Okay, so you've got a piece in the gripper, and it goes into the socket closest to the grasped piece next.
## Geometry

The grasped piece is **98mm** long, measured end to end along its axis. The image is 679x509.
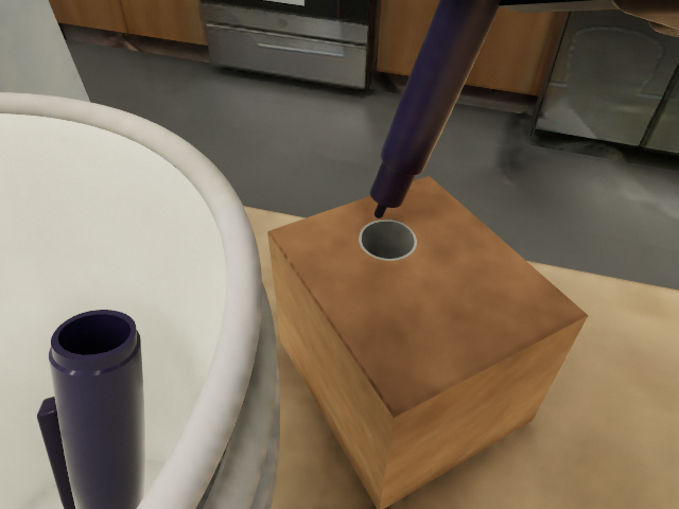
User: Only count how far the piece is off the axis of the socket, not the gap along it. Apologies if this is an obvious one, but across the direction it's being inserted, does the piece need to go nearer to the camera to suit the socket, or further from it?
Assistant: nearer

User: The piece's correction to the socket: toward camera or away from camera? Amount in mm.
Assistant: Toward camera, 5.9 mm.

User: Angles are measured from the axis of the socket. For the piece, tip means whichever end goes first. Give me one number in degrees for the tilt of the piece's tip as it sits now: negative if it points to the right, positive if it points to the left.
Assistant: +15°

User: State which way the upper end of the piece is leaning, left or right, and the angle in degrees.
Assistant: Right, 15 degrees

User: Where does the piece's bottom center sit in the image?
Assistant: (377, 217)

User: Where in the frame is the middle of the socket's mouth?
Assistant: (387, 239)

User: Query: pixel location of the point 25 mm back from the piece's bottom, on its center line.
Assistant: (410, 141)

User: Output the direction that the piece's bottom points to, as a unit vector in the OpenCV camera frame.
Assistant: [-0.27, 0.69, 0.67]

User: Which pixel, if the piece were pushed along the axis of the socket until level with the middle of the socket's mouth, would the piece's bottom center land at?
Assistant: (376, 223)

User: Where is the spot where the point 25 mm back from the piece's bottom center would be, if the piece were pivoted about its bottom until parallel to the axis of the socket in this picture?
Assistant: (383, 137)

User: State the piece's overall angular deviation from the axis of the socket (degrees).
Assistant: 15°
